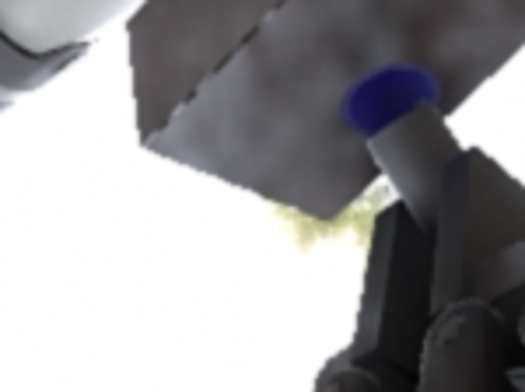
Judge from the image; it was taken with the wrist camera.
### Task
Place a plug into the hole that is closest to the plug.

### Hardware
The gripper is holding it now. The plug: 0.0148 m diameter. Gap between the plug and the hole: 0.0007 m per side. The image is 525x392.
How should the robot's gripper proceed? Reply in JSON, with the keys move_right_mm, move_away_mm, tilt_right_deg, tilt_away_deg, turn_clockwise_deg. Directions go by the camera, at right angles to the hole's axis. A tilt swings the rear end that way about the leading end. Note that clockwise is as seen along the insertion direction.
{"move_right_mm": 0.2, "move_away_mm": -1.6, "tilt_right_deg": -11, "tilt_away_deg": -33, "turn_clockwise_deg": 0}
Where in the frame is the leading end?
(396, 117)
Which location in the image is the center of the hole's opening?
(391, 100)
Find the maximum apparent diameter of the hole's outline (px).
88 px
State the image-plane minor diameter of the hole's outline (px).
58 px
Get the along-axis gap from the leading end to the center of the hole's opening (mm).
3 mm
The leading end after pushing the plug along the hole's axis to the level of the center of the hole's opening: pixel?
(392, 106)
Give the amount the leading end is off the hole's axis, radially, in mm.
2 mm
